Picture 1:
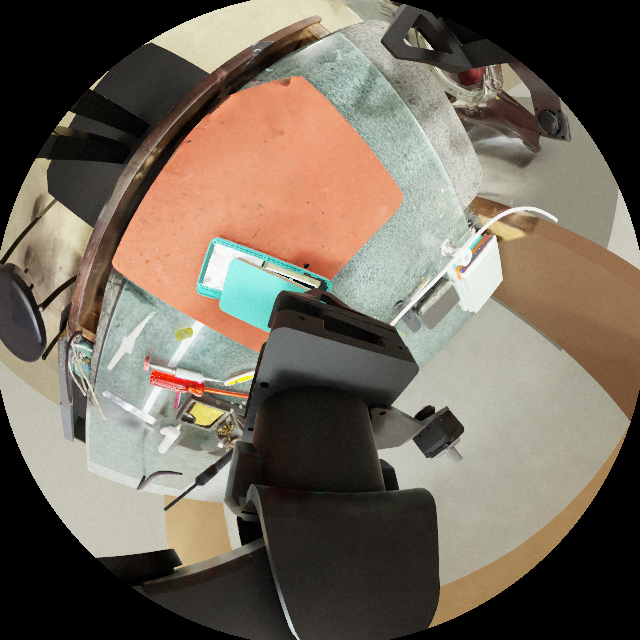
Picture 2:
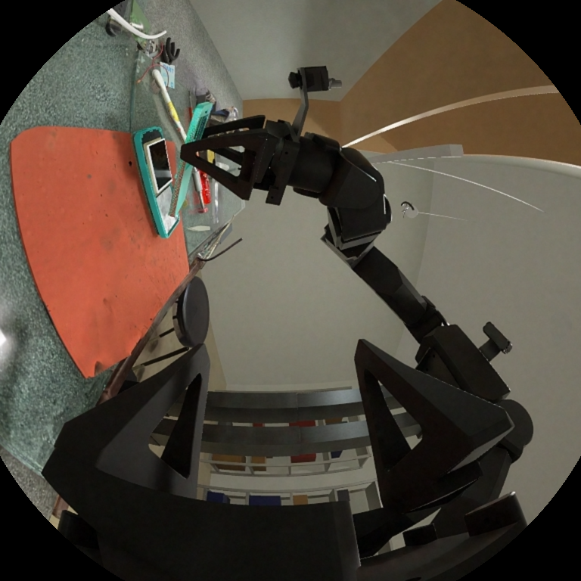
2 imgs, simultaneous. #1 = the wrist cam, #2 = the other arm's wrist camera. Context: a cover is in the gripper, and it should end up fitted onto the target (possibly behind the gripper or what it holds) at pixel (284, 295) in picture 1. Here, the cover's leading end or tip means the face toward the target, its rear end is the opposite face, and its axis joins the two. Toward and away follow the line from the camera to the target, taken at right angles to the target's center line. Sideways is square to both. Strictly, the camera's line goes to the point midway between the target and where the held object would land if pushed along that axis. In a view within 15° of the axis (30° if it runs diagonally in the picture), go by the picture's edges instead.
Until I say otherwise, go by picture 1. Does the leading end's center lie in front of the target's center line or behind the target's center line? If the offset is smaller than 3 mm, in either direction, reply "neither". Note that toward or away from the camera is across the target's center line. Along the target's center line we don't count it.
neither
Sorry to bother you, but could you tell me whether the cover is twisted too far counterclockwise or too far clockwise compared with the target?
Counterclockwise
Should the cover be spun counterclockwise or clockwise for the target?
Clockwise
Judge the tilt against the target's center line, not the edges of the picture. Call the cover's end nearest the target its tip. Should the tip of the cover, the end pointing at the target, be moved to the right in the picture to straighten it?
No
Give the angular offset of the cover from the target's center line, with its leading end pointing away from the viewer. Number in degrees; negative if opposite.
13.7
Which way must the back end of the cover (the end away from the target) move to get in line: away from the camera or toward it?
Away from the camera
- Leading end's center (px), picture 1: (290, 308)
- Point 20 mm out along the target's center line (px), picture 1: (288, 305)
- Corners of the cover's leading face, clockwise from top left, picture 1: (236, 254), (366, 313), (339, 356), (223, 304)
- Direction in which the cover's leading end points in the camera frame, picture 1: [0.10, -0.46, 0.88]
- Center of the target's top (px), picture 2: (161, 164)
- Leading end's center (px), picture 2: (182, 160)
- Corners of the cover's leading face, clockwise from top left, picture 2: (192, 109), (204, 105), (178, 196), (167, 217)
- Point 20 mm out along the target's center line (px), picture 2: (177, 161)
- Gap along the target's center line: 26.9 mm
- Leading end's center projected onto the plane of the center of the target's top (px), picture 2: (160, 164)
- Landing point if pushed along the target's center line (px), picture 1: (284, 294)
